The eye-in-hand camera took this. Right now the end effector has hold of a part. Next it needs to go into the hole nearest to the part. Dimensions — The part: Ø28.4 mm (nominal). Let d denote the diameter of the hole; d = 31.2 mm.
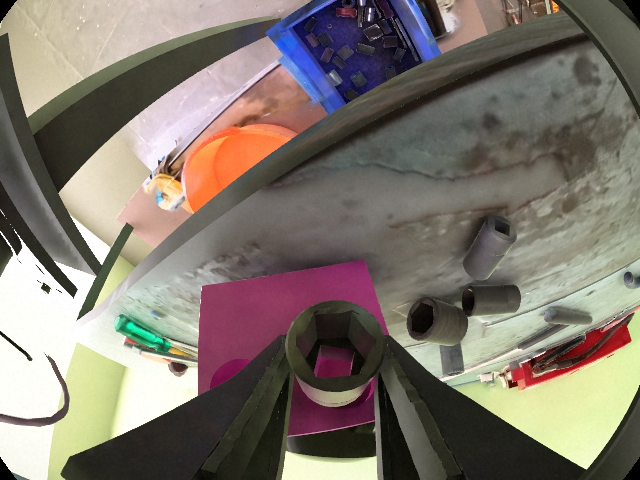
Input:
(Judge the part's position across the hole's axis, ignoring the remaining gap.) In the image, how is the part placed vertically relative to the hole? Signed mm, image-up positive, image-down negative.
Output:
-1.4 mm
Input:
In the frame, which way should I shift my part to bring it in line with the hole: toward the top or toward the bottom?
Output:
top
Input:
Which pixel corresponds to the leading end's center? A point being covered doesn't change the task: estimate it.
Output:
(333, 373)
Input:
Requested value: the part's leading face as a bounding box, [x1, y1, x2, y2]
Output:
[298, 341, 368, 407]
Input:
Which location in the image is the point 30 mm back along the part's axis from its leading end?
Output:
(335, 351)
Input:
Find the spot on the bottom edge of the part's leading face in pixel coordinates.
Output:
(334, 407)
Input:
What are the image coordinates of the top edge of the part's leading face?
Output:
(332, 341)
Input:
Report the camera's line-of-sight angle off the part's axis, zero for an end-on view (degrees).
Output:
13.5°
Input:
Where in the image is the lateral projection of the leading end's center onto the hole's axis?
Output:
(343, 369)
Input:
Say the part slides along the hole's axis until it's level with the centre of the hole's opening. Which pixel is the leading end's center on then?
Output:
(333, 378)
